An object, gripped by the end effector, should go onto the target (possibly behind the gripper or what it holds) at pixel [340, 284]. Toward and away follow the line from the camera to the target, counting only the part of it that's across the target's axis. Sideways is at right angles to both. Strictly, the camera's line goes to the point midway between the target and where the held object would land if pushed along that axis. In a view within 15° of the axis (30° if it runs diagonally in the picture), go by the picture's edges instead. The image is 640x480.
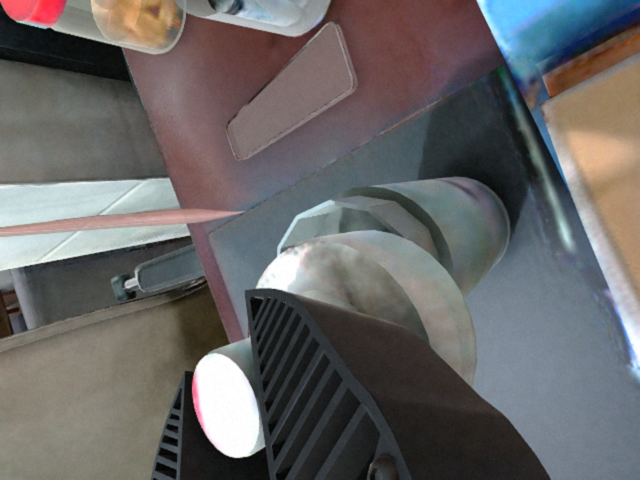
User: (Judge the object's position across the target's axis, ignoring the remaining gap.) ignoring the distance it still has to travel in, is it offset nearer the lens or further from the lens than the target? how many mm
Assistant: nearer the lens, 4.9 mm

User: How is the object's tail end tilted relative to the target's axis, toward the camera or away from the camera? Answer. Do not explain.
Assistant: away

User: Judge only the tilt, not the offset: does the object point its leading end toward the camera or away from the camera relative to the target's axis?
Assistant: toward

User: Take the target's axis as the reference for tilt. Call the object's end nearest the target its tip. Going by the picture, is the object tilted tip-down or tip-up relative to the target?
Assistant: tip-down

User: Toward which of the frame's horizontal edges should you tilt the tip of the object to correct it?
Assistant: Toward the top edge

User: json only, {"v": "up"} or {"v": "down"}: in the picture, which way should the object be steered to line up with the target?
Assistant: {"v": "up"}

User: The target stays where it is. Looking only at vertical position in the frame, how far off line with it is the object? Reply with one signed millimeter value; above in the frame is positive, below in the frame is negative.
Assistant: -17.6 mm

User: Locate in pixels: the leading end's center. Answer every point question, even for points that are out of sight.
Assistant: [371, 333]

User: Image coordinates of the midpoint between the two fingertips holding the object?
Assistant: [265, 343]

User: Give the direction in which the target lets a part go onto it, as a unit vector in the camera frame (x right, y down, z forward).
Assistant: [0.54, -0.16, 0.82]

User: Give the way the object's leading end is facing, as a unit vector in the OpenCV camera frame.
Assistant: [0.62, -0.07, 0.78]

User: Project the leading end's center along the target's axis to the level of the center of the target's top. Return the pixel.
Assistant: [381, 325]
